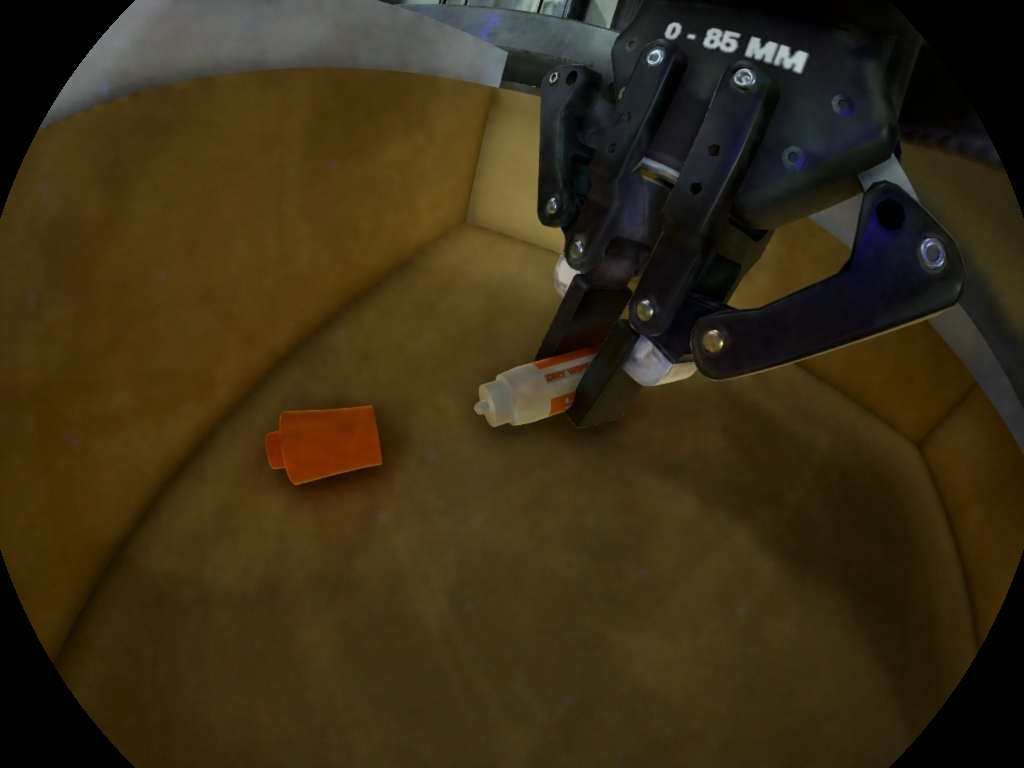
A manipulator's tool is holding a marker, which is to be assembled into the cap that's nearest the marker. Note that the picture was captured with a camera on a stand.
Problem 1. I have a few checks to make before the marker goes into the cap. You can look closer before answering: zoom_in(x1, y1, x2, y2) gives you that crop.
zoom_in(290, 280, 630, 620)
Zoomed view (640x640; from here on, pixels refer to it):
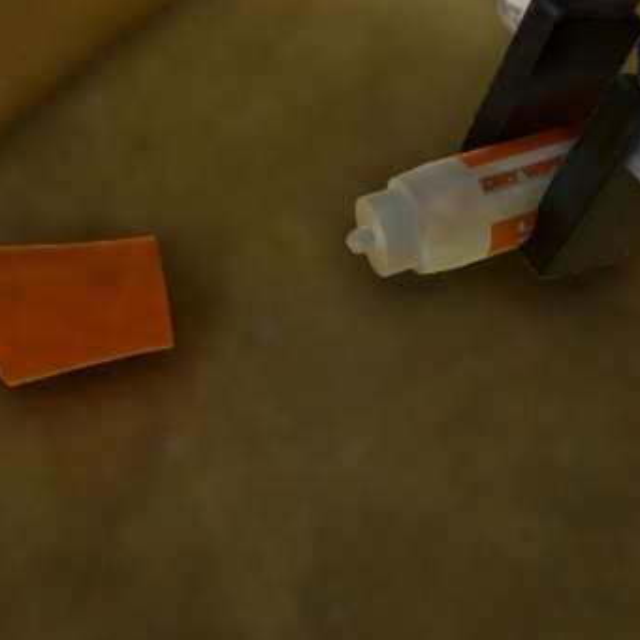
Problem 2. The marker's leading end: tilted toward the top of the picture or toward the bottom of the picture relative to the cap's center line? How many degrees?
down, 7 degrees
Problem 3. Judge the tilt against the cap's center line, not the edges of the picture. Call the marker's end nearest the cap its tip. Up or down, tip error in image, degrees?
Down 7°
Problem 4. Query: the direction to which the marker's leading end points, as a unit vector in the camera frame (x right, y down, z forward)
[-0.90, 0.26, -0.36]
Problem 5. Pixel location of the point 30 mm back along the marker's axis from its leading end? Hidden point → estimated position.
(516, 192)
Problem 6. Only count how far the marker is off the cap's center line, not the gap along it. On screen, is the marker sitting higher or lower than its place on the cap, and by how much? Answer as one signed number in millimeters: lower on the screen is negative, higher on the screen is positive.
+2.4 mm
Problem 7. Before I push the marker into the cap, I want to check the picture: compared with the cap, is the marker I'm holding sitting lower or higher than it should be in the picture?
higher
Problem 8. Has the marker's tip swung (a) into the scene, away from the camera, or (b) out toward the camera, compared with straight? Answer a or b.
a
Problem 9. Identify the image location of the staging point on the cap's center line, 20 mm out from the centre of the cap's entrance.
(298, 269)
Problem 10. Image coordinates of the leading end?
(347, 244)
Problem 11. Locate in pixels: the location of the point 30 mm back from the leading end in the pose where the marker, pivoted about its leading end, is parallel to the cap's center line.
(513, 216)
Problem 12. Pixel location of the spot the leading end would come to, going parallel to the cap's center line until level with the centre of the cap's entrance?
(158, 274)
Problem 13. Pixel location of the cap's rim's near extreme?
(165, 291)
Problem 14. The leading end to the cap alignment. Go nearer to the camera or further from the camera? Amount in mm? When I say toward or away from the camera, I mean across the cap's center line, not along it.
Hard to tell from this view: somewhere between 4.0 mm nearer and 13.0 mm further. A closer look or another angle would help.
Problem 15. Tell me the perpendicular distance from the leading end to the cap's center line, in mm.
2.7 mm
